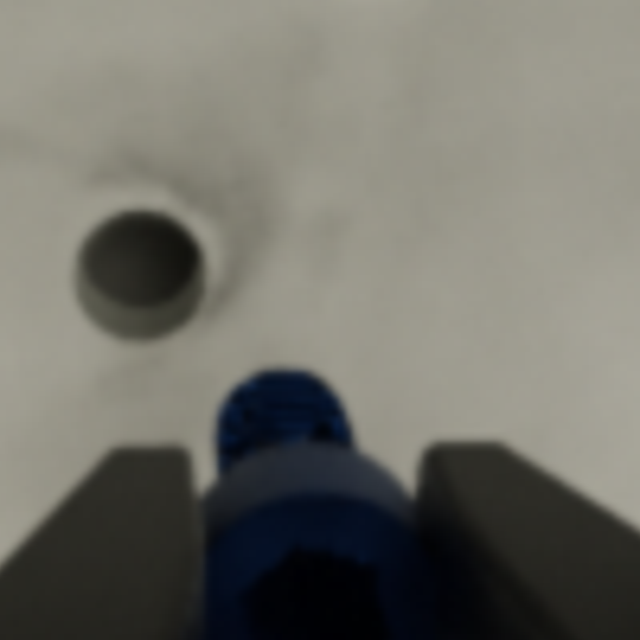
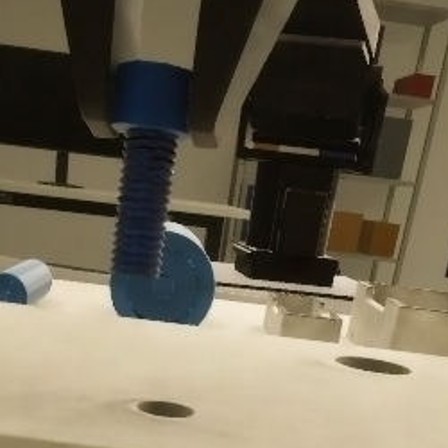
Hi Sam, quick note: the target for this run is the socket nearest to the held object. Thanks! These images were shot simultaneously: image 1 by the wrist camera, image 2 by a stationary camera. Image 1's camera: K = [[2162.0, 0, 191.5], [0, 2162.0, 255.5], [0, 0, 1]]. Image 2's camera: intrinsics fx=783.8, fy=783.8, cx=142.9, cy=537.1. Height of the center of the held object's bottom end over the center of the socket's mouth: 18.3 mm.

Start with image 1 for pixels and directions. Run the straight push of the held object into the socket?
Not yet. Tilt the held object's back end 6° up in the image, pivoting on its leading end. Shift the held object 8.5 mm left and 6.7 mm up in the image. Then slide it straight in.
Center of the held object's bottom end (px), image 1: (281, 429)
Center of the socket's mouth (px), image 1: (140, 275)
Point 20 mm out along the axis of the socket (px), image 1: (140, 325)
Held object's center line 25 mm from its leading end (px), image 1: (311, 592)
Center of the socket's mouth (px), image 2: (165, 408)
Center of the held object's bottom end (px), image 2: (134, 275)
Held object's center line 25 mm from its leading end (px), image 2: (156, 95)
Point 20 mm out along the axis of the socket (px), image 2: (182, 275)
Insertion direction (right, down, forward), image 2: [-0.11, 0.90, 0.41]
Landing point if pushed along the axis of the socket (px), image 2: (122, 390)
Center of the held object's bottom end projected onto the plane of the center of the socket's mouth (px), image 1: (263, 371)
